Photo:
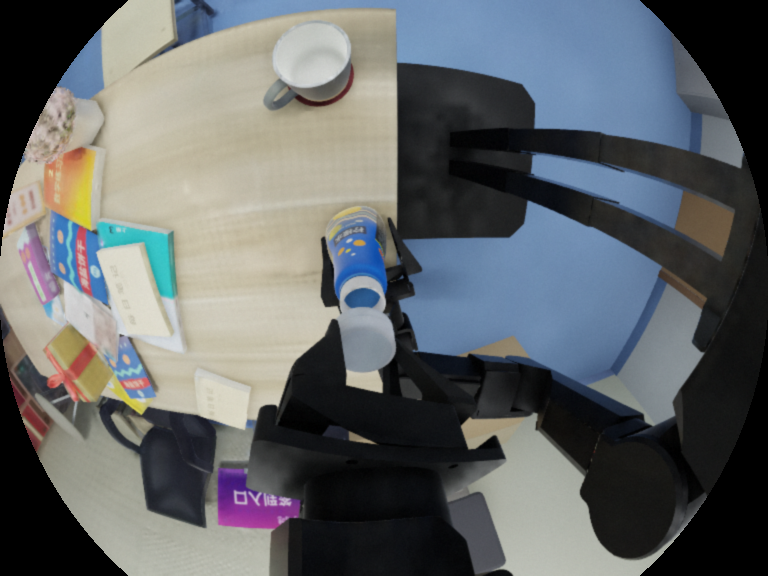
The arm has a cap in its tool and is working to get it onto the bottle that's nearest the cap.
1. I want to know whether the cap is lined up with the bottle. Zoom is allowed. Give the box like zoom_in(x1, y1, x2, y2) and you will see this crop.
zoom_in(300, 270, 420, 390)
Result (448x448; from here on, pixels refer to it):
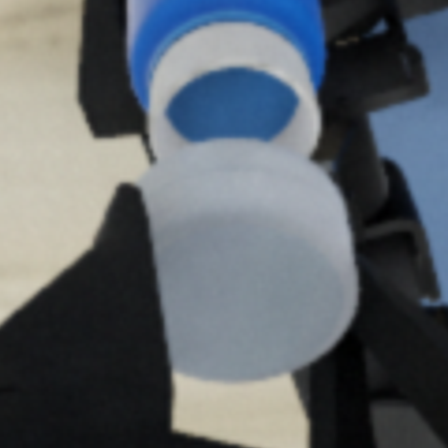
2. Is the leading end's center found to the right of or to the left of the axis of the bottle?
Left
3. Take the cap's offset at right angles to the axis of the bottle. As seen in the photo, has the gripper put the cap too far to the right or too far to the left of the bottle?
It has put it too far to the left.
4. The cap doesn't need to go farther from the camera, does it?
No, it doesn't.
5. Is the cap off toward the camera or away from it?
away
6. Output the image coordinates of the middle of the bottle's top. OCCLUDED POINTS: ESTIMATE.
(234,132)
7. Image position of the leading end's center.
(232,229)
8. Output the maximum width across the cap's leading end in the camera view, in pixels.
227 px
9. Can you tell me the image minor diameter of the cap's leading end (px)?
174 px
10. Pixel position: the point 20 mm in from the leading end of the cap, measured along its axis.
(238,306)
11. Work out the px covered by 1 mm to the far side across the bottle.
4.1
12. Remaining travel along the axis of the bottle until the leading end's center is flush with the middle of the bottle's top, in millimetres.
29 mm
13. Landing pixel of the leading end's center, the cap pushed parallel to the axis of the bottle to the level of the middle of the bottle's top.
(224,142)
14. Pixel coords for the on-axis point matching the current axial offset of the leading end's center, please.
(244,219)
